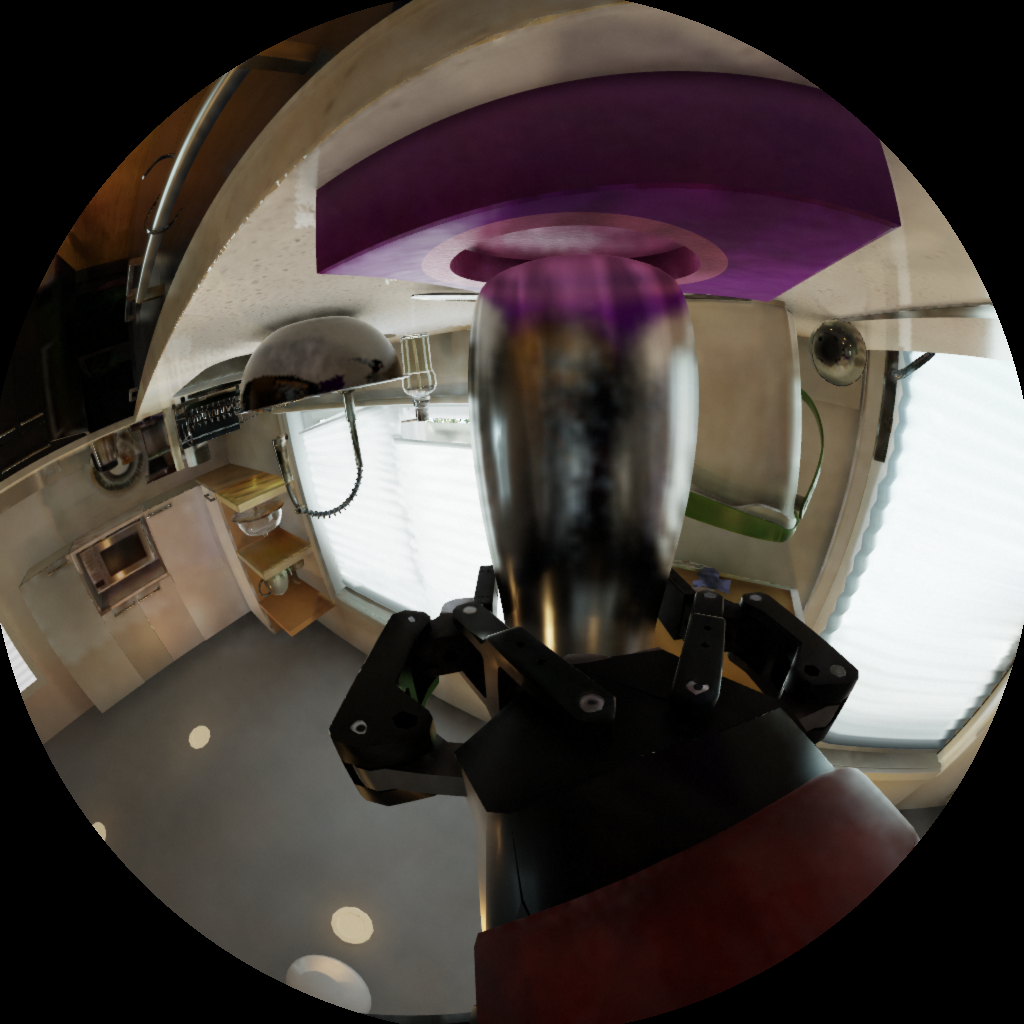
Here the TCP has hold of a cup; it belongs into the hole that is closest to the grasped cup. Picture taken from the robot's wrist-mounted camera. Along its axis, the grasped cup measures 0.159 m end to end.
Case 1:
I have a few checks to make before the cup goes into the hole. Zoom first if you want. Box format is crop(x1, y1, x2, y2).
crop(250, 170, 860, 780)
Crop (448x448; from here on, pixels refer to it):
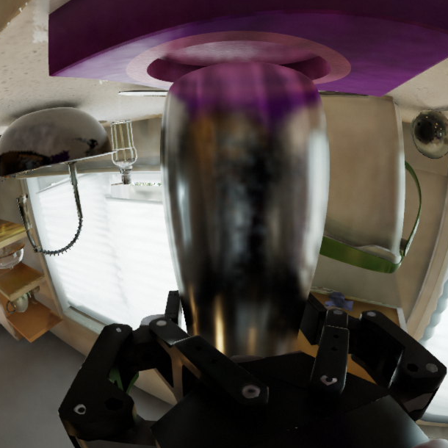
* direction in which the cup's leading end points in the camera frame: [-0.05, -0.96, -0.27]
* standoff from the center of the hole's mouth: 8.1 mm

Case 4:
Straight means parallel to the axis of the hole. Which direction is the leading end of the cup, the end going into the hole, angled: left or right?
left
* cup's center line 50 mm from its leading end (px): (248, 182)
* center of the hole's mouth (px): (239, 70)

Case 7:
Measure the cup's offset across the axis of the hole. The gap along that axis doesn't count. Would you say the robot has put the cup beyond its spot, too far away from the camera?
Yes

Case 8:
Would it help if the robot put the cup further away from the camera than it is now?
No
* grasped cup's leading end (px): (242, 89)

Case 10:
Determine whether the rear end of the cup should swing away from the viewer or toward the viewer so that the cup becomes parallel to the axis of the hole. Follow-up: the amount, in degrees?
away, 9 degrees

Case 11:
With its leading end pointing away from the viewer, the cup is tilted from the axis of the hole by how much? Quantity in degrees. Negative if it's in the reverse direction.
9
